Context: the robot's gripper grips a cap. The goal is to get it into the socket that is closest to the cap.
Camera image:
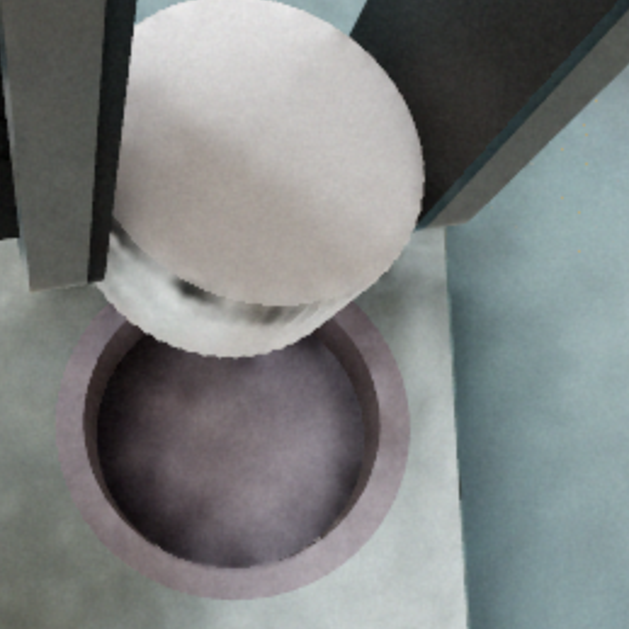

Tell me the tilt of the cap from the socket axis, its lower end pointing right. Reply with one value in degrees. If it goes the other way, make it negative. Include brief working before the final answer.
Lower end at (217, 221)
10 mm back along its center line: (243, 174)
If it were straight, that would be at (216, 170)
The difference has a component of 26.6 px right
At about 10.47 px/mm, that's 26.6 / 10.47 = 2.5 mm
Its rear end leans asin(2.5 / 10) = 14° that way, so its lower end points left
=> -14
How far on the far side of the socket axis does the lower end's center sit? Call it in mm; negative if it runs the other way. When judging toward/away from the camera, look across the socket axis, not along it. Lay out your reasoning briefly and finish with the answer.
Lower end at (217, 221), socket at (228, 413)
Gap along the axis ≈ 15.3 mm
Pushed straight in, it lands at (217, 278)
Its miss has a component of 134.9 px farther from the camera
Scale that way ≈ 7.46 px/mm
Offset = 134.9 / 7.46 = 18.1 mm
=> 18.1
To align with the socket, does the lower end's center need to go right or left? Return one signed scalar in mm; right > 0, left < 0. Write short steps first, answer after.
Lower end at (217, 221), socket at (228, 413)
Gap along the axis ≈ 15.3 mm
Pushed straight in, it lands at (217, 278)
Its miss has a component of 12.3 px left
Scale that way ≈ 7.9 px/mm
Offset = 12.3 / 7.9 = 1.6 mm
=> 1.6
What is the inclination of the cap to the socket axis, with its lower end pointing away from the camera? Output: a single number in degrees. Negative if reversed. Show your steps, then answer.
Lower end at (217, 221)
10 mm back along its center line: (243, 174)
If it were straight, that would be at (216, 170)
The difference has a component of 2.2 px closer to the camera
At about 9.08 px/mm, that's 2.2 / 9.08 = 0.2 mm
Its rear end leans asin(0.2 / 10) = 1° that way, so its lower end points farther from the camera
=> 1
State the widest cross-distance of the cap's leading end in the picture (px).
289
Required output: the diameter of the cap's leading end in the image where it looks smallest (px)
255
